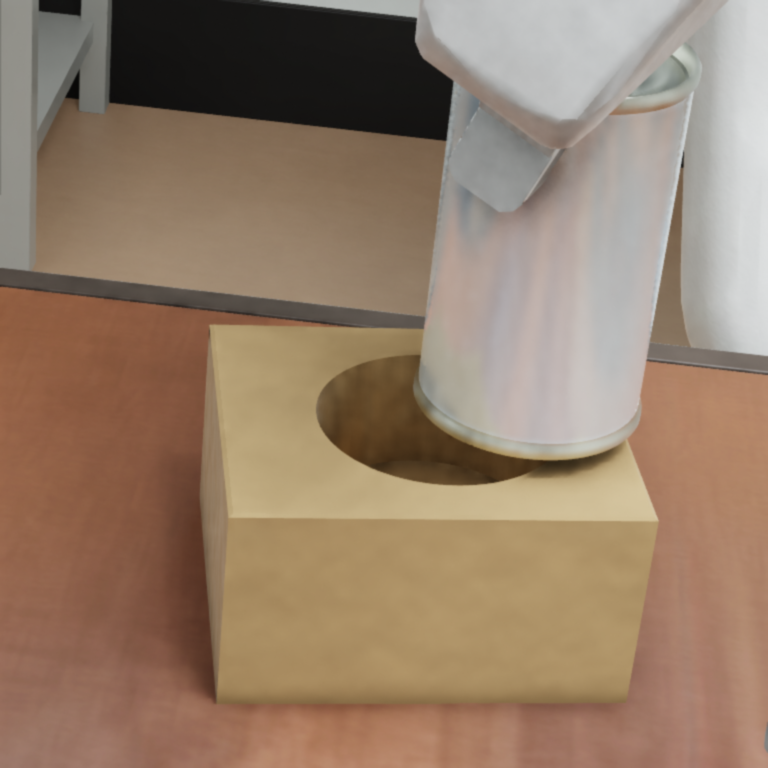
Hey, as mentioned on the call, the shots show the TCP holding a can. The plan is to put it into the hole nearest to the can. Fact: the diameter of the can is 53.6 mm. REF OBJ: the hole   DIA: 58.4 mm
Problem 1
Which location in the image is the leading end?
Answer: (526, 400)
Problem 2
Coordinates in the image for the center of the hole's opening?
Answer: (439, 417)
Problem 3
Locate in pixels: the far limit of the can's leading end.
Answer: (531, 346)
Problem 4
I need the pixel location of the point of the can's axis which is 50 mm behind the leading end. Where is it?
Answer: (554, 209)
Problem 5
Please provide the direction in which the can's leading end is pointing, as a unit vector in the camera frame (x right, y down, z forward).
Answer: [-0.10, 0.86, 0.50]
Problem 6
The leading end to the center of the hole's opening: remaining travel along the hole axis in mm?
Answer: 5.9 mm
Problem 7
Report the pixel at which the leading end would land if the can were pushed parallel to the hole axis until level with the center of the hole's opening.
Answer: (523, 422)
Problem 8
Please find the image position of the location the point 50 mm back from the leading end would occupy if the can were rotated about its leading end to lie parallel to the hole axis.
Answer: (553, 209)
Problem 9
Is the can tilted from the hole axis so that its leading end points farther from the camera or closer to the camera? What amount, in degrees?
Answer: 0 degrees
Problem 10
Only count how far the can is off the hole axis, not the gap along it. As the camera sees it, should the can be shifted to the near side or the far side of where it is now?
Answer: the near side
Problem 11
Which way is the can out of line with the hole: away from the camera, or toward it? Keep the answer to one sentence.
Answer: It is out of line away from the camera.
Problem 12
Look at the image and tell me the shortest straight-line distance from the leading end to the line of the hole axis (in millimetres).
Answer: 19.9 mm
